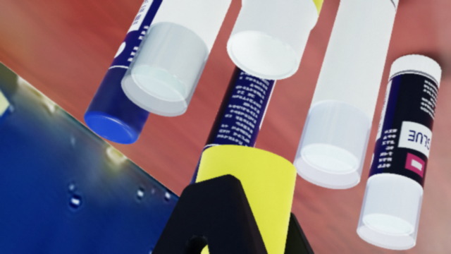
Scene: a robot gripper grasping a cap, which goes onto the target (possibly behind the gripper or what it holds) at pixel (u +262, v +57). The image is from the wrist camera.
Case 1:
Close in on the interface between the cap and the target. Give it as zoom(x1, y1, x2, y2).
zoom(190, 0, 410, 220)
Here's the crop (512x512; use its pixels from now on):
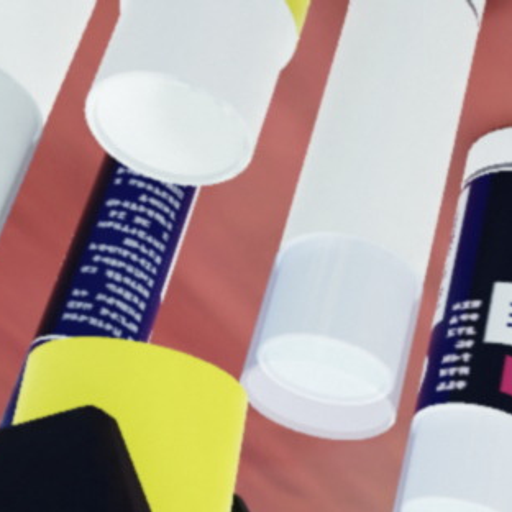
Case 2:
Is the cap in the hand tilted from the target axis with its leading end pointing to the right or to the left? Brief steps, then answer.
Leading end at (137,381)
10 mm back along its center line: (120,466)
If it were straight, that would be at (110,460)
The difference has a component of 11.2 px to the right
At about 9.19 px/mm, that's 11.2 / 9.19 = 1.2 mm
Its rear end leans asin(1.2 / 10) = 7° that way, so its leading end points to the left
So: left
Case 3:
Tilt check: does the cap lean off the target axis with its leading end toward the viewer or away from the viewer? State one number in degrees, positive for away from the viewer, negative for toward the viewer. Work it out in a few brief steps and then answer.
If it were straight, the cap would be seen about 66° from end-on
It's seen about 71° from end-on
Its rear end leans 71 - 66 = 5° away from the viewer, so its leading end points toward the viewer
So: -5
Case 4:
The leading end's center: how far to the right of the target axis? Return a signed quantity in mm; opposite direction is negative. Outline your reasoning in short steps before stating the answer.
Leading end at (137,381), target at (167,133)
Gap along the axis ≈ 35.4 mm
Pushed straight on, it lands at (218,137)
Its miss has a component of 49.7 px to the right
Scale that way ≈ 7.88 px/mm
Offset = 49.7 / 7.88 = 6.3 mm
So: +6.3
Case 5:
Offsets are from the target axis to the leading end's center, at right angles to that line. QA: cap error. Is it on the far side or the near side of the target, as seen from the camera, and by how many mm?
Near side, 2.7 mm
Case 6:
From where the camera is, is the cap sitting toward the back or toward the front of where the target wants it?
front
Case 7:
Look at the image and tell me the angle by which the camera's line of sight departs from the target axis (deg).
54°
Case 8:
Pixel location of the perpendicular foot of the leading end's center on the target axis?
(81,372)
